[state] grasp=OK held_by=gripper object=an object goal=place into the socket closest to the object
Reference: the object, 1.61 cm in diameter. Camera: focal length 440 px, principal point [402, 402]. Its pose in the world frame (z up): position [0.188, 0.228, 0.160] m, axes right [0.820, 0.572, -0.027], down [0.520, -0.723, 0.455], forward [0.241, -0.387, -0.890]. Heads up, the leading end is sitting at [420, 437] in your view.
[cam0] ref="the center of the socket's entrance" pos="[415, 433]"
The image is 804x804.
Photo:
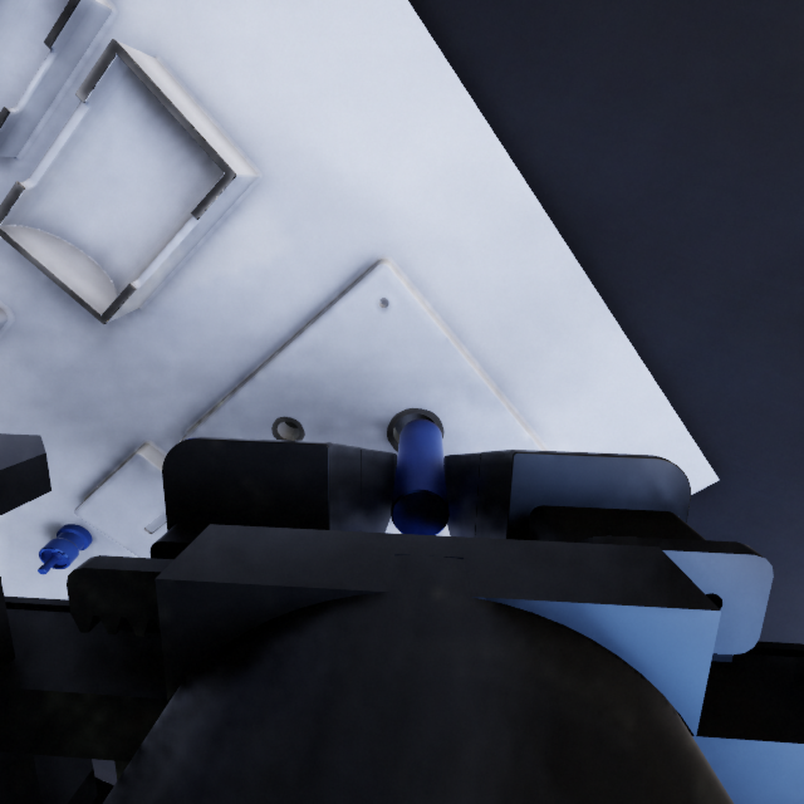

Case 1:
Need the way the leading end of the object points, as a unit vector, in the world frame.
[0.08, -0.08, -0.99]
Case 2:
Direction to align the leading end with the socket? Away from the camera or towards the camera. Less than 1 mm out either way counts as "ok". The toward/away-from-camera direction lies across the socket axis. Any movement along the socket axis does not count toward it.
ok
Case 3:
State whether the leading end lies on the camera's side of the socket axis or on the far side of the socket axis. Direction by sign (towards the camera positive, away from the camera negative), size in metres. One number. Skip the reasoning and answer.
-0.001
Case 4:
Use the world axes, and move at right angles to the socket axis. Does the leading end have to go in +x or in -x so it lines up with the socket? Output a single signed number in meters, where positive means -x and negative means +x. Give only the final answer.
0.002
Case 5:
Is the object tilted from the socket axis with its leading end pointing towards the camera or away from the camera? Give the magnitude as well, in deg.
Away, 6.3 degrees
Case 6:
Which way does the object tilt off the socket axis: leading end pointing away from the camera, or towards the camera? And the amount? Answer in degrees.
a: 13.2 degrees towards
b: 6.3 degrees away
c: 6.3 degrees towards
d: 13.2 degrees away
b
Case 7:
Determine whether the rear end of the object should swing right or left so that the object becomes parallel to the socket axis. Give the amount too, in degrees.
Right, 0.8 degrees
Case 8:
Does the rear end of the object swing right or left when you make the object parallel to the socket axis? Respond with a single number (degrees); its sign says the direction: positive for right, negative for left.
0.8
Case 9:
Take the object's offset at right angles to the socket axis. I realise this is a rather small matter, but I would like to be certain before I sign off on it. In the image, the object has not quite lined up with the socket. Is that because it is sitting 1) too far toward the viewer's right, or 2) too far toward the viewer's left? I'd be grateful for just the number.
1
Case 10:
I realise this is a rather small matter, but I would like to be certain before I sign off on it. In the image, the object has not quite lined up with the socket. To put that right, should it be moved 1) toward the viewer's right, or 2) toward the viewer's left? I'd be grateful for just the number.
2
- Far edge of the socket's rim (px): [415, 451]
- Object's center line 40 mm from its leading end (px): [420, 496]
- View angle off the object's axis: 25.4 degrees
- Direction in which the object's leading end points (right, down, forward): [0.04, -0.35, 0.93]
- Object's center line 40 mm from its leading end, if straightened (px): [422, 508]
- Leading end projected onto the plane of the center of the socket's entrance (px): [420, 434]
